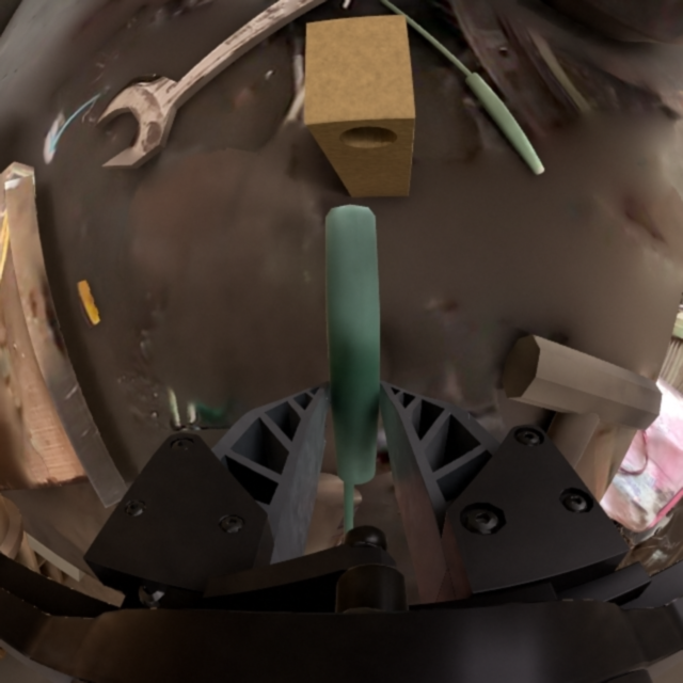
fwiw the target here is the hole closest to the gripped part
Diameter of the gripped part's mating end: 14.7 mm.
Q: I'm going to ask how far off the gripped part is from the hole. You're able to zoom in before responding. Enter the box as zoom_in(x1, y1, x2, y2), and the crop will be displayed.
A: zoom_in(190, 50, 540, 400)
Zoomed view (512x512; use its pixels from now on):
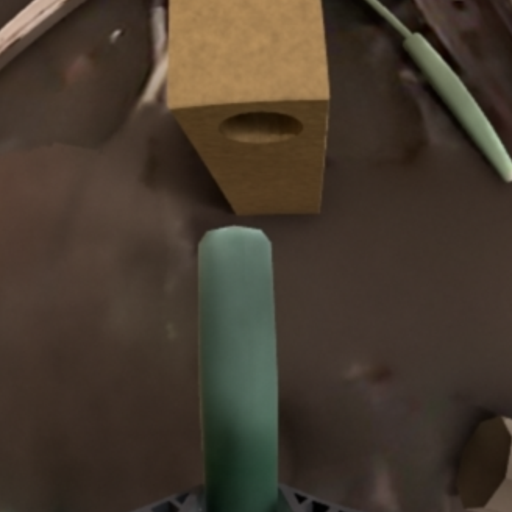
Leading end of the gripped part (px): [234, 225]
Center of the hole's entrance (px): [260, 128]
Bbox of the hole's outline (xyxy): [218, 111, 303, 142]
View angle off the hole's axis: 67 degrees
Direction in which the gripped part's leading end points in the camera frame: [-0.03, -0.94, -0.33]
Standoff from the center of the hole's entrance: 21 mm
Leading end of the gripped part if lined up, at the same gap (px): [263, 225]
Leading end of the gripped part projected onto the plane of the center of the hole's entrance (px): [232, 128]
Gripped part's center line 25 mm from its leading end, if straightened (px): [235, 354]

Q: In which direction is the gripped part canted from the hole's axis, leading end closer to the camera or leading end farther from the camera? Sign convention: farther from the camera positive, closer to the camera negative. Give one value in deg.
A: -9

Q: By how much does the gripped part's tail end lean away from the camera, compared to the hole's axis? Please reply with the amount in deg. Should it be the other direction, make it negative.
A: 9

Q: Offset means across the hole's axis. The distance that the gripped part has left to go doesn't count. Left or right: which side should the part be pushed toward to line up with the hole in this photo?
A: right

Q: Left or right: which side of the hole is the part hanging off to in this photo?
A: left
